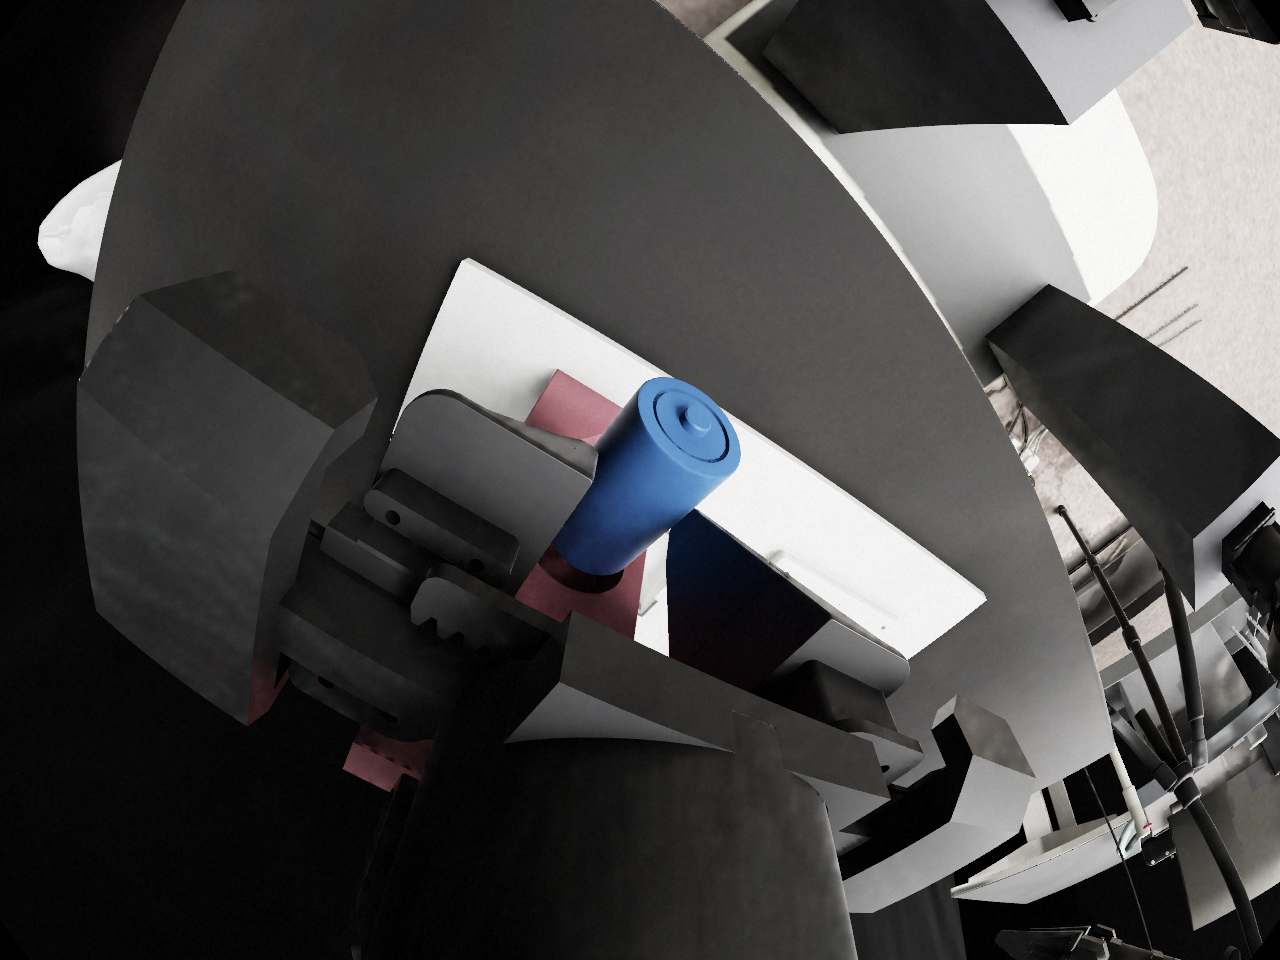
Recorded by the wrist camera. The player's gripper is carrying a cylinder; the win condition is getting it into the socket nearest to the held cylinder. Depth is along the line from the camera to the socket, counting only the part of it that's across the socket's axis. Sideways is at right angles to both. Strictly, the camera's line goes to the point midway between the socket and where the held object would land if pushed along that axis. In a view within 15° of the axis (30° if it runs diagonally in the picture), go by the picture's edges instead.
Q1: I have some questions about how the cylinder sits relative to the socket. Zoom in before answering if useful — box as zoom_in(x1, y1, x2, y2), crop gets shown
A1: zoom_in(350, 320, 740, 710)
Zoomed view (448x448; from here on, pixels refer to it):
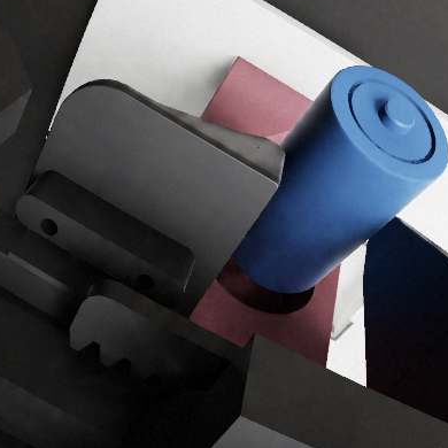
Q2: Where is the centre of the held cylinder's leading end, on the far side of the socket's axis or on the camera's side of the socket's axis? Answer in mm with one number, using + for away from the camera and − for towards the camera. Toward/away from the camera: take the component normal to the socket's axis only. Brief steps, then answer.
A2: Leading end at [276, 241], socket at [260, 260]
Gap along the axis ≈ 4.1 mm
Pushed straight in, it lands at [269, 250]
Its miss has a component of 13.2 px away from the camera
Scale that way ≈ 2.24 px/mm
Offset = 13.2 / 2.24 = 5.9 mm
So: 5.9
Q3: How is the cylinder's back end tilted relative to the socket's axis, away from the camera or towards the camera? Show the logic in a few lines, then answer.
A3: If it were straight, the cylinder would be seen about 51° from end-on
It's seen about 41° from end-on
Its back end leans 51 - 41 = 10° towards the camera, so its leading end points away from the camera
So: towards
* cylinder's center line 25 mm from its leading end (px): [320, 195]
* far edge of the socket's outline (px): [284, 229]
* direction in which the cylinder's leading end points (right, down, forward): [-0.52, 0.54, 0.66]
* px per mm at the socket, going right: 3.5
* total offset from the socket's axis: 5.9 mm
